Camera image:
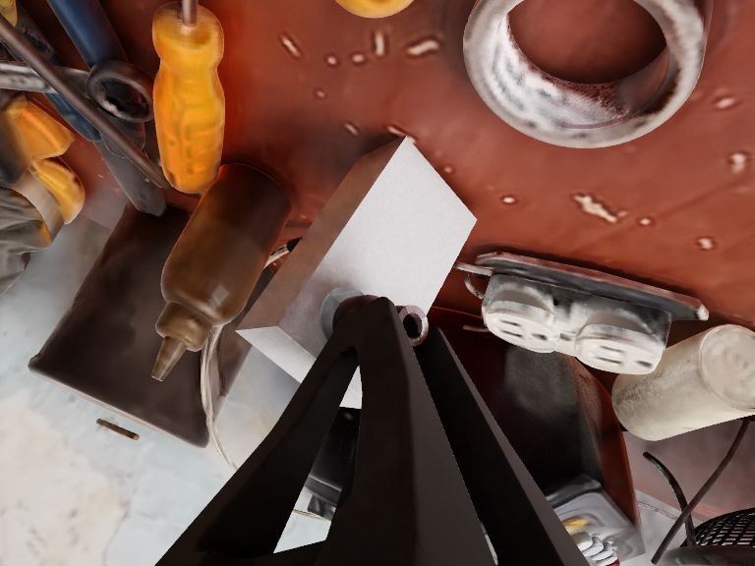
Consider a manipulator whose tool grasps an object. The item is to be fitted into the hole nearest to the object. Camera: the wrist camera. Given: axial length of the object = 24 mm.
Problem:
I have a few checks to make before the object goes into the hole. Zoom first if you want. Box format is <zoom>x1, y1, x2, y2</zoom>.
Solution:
<zoom>260, 230, 430, 400</zoom>
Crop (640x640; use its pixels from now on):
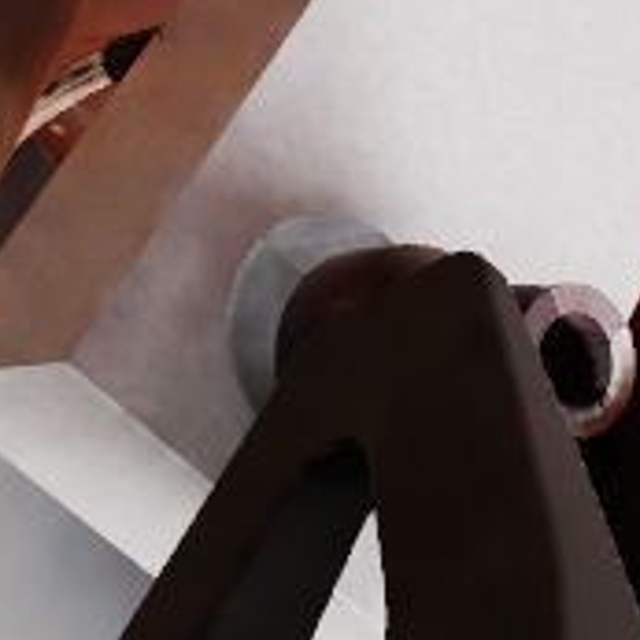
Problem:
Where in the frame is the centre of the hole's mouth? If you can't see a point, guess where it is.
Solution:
(337, 339)
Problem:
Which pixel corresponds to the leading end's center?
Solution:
(356, 360)
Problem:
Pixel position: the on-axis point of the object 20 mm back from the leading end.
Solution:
(537, 366)
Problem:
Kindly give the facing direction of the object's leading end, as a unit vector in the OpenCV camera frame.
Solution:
[-0.62, 0.04, 0.79]
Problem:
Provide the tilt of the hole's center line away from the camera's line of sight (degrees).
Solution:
34 deg
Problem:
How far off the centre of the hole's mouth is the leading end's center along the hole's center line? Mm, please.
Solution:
1.7 mm
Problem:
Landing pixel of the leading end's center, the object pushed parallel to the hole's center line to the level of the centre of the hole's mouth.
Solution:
(342, 362)
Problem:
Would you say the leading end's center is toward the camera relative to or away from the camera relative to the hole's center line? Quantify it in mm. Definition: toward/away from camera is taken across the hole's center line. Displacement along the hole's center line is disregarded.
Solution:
away, 0.3 mm
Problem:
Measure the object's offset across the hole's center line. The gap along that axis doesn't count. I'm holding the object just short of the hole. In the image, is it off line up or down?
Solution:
down
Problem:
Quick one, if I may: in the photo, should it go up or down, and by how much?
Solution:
Up, 1.7 mm
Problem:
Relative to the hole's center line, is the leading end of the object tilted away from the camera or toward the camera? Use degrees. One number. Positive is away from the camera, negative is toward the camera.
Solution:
-1
